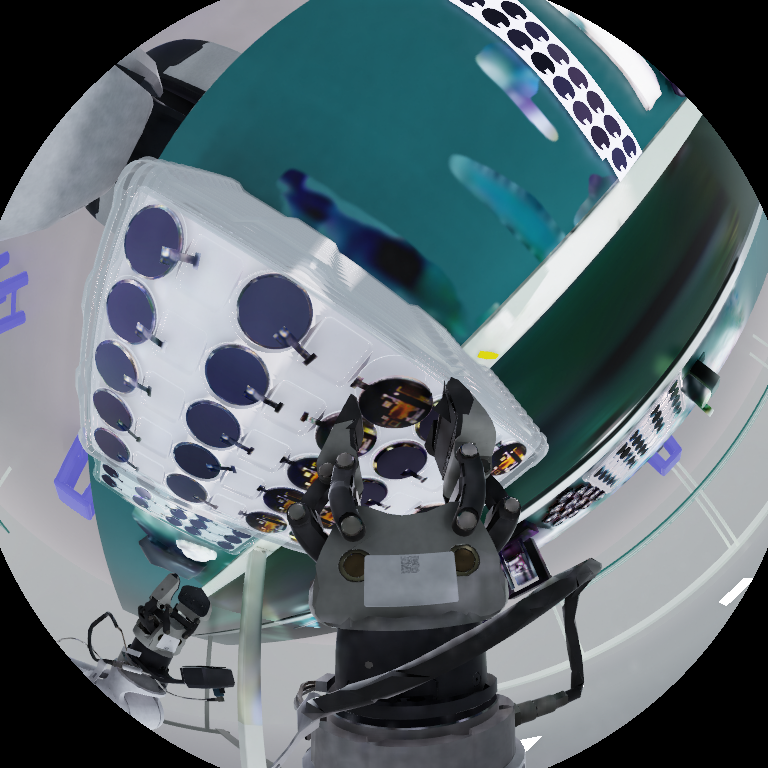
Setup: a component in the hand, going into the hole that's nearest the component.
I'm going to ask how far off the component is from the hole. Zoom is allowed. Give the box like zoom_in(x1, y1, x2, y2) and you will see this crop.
zoom_in(320, 320, 460, 460)
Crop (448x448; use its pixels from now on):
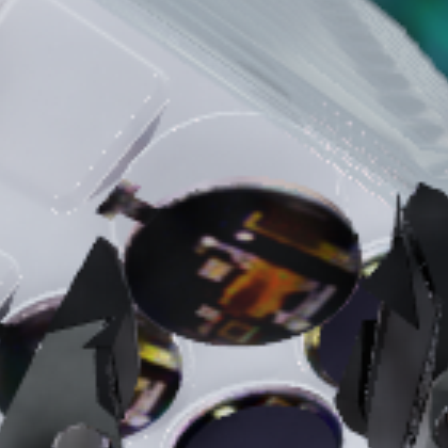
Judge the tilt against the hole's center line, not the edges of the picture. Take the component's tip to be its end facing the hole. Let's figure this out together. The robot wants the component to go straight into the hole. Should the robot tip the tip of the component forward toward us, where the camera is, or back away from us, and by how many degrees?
Back away from us, 9.3 degrees.
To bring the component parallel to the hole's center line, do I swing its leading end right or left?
left
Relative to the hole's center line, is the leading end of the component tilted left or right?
right
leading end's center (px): [241, 262]
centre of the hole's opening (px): [230, 222]
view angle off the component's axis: 47.5°
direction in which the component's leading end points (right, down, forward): [-0.01, -0.69, 0.72]
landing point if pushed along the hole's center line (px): [229, 220]
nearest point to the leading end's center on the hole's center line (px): [242, 264]
